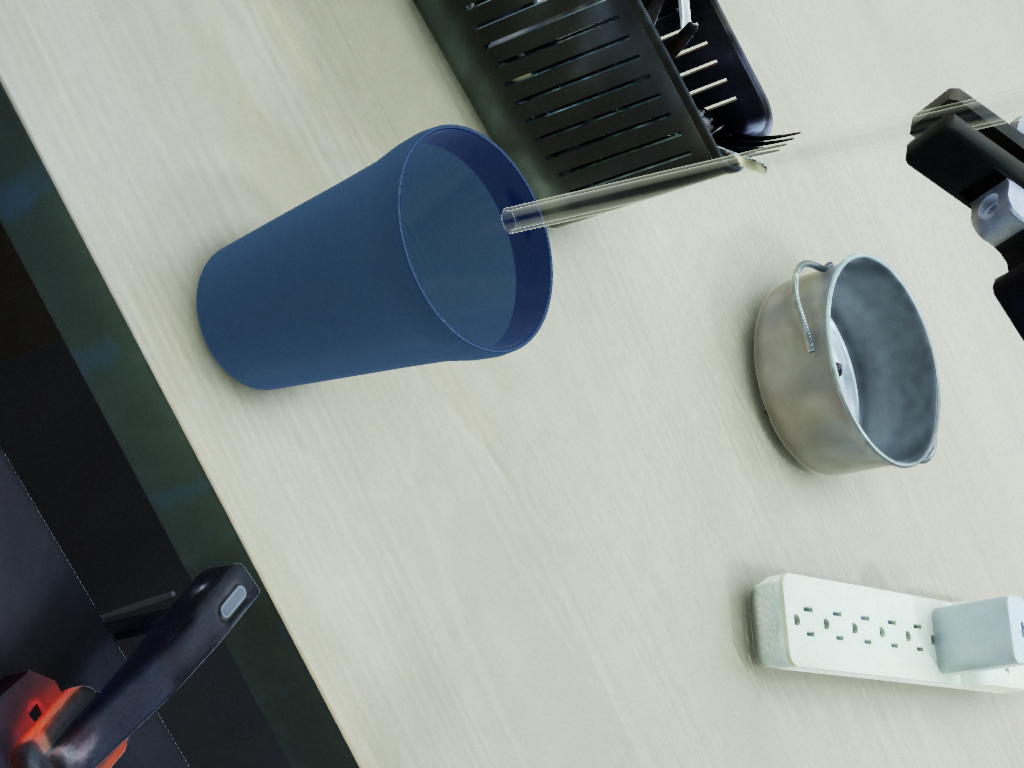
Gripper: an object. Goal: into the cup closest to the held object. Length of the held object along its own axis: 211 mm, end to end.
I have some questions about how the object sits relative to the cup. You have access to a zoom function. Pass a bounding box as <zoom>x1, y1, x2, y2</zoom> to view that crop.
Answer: <zoom>300, 50, 670, 420</zoom>
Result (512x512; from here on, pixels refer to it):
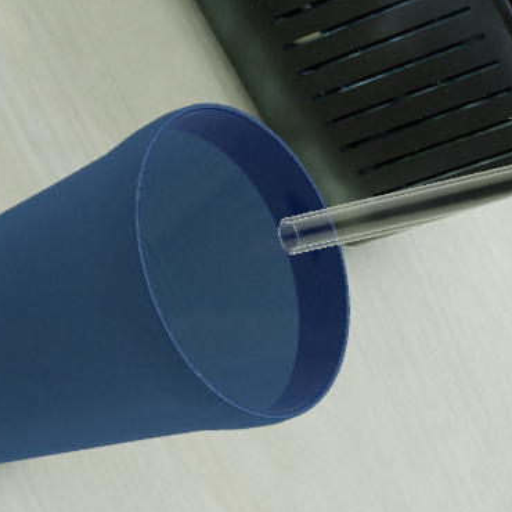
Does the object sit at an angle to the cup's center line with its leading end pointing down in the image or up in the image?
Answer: Up
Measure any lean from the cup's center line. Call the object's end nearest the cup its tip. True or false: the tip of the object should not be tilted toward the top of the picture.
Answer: True
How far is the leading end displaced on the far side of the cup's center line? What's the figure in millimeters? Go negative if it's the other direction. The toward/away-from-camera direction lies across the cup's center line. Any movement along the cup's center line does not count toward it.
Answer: -2.9
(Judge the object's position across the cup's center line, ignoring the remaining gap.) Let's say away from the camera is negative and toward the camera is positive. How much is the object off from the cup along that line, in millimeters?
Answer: +2.9 mm
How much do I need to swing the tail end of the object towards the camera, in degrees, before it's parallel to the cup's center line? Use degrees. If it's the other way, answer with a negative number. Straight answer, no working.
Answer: +4
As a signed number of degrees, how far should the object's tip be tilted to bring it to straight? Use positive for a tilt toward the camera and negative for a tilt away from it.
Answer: -4°
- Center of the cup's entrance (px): [247, 260]
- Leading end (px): [288, 236]
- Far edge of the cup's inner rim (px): [333, 229]
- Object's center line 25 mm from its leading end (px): [371, 217]
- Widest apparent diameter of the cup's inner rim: 315 px
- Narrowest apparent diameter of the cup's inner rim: 188 px
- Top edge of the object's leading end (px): [283, 218]
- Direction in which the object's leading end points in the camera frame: [-0.83, 0.14, 0.55]
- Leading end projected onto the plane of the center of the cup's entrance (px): [238, 254]
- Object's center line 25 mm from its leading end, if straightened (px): [365, 209]
